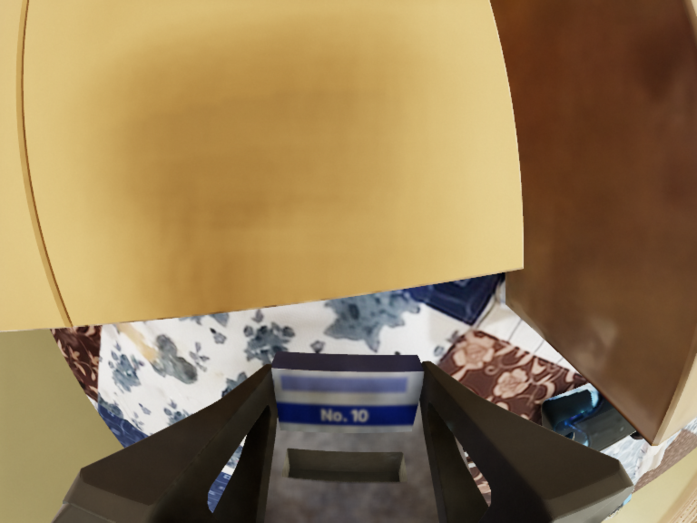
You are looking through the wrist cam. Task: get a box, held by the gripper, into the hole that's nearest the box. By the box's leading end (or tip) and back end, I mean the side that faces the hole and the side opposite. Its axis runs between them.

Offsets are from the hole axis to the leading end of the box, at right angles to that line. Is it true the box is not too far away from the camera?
Yes

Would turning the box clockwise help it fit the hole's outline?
Yes.

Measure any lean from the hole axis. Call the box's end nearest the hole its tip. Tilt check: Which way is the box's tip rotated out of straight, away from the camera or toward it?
The tip is rotated 5° toward the camera.

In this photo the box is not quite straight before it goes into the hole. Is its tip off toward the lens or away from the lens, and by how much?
Toward the lens, 5°
